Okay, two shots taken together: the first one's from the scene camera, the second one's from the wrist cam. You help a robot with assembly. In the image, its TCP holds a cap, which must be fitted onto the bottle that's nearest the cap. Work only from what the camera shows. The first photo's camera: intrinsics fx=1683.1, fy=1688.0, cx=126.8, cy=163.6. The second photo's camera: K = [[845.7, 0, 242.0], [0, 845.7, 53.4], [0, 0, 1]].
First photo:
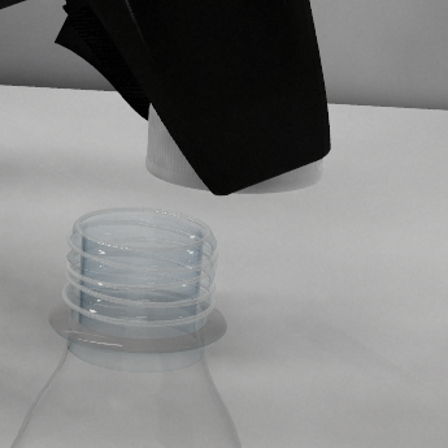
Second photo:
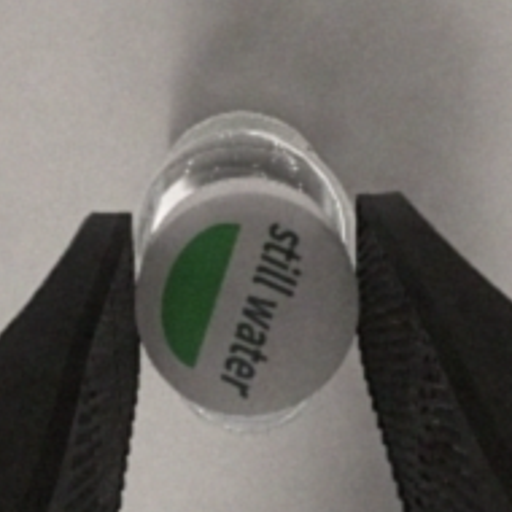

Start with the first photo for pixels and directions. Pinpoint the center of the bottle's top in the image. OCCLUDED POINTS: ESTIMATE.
(143, 226)
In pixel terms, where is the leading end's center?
(234, 169)
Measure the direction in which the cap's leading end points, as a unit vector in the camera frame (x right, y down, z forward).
[-0.03, 0.97, 0.26]
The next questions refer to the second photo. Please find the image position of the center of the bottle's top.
(248, 357)
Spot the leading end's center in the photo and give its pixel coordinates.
(246, 281)
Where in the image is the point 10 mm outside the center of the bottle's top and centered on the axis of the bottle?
(249, 380)
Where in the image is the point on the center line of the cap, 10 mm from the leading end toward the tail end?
(247, 301)
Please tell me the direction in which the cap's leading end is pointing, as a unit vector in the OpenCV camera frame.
[0.00, -0.01, 1.00]
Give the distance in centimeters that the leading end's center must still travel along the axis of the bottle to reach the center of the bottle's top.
1.16 cm
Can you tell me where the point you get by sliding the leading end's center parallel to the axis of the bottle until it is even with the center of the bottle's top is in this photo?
(245, 263)
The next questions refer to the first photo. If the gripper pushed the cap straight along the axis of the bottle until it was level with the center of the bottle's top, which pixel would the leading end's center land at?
(229, 232)
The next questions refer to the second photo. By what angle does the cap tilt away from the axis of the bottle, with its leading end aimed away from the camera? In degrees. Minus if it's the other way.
-1
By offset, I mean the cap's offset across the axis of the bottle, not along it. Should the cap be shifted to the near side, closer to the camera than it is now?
No
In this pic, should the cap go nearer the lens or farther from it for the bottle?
Farther
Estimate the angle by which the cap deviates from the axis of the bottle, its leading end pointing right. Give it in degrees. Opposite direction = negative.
0
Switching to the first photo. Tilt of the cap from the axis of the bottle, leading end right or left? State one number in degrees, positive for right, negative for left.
1
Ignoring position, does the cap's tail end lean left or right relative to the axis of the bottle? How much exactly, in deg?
1 degree left
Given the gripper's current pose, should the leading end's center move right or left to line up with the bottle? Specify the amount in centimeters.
1.54 cm left
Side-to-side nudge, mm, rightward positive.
-15.4 mm
